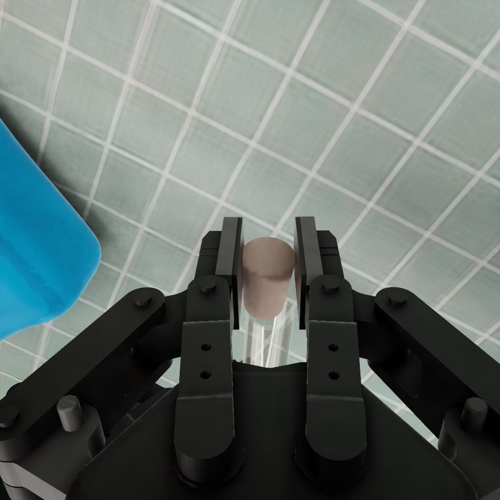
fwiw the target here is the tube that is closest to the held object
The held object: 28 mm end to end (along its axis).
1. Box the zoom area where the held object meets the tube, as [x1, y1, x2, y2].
[210, 220, 330, 340]
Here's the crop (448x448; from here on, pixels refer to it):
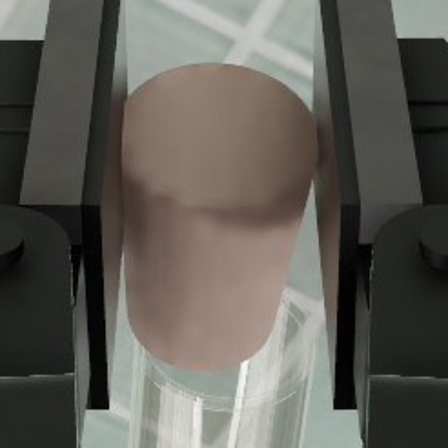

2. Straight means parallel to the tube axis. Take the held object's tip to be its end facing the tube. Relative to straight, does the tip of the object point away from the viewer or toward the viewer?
away

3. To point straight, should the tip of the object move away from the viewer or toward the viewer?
toward

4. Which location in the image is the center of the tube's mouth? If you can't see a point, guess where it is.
(226, 336)

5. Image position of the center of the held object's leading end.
(200, 315)

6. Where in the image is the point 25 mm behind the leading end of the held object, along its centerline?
(216, 149)

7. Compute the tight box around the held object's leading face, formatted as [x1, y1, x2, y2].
[126, 258, 274, 375]

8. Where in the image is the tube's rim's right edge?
(306, 344)

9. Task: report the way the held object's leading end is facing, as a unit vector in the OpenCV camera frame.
[-0.04, 0.70, 0.71]

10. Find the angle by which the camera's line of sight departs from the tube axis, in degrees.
45.3 degrees

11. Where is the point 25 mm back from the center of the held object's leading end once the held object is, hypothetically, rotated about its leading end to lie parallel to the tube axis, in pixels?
(217, 129)

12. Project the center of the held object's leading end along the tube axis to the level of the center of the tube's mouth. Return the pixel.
(199, 331)

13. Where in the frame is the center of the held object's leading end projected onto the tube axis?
(227, 319)
